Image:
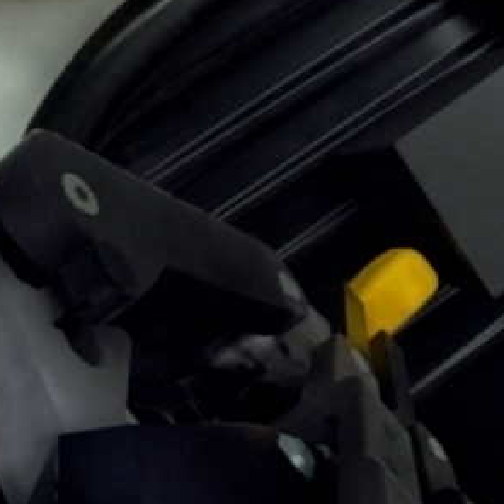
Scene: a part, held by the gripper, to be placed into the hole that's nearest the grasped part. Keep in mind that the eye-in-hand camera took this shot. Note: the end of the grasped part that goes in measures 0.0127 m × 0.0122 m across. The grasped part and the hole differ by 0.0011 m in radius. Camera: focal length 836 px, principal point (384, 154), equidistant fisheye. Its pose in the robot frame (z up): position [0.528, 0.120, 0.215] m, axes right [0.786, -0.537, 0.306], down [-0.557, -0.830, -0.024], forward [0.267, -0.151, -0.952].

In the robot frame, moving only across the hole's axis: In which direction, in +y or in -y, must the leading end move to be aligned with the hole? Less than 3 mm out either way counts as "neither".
neither
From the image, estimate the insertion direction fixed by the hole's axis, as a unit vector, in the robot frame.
[1.00, 0.00, 0.00]
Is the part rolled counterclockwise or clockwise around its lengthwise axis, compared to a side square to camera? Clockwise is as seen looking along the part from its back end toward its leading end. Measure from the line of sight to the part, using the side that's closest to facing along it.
Clockwise
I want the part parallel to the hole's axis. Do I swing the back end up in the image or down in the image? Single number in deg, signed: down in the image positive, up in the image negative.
-6
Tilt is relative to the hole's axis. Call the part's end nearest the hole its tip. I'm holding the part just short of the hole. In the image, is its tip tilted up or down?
Up
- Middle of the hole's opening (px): (442, 247)
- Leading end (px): (422, 261)
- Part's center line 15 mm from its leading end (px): (372, 308)
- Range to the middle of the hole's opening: 18.3 cm
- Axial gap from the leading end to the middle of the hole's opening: 5 mm
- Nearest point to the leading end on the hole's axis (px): (423, 262)
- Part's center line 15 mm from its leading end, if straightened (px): (367, 302)
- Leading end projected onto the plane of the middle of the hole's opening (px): (441, 246)
